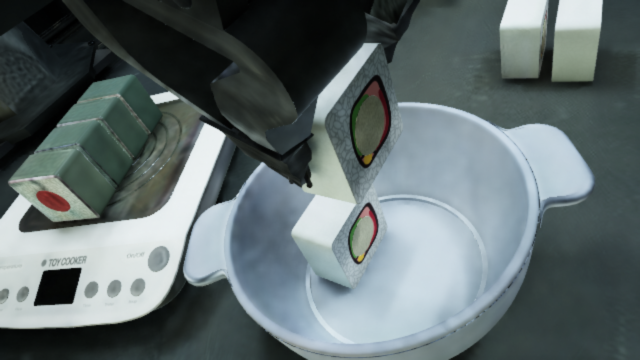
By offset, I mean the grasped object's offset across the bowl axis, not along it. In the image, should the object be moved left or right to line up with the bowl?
Left
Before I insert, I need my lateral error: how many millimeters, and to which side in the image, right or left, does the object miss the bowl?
1.7 mm, right
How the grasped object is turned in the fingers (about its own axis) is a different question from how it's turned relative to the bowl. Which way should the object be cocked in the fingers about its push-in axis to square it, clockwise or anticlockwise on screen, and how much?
clockwise, 6°
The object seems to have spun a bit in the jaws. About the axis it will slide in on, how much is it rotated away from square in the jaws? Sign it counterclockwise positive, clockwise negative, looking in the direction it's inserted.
6°
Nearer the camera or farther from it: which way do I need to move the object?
Farther from it.
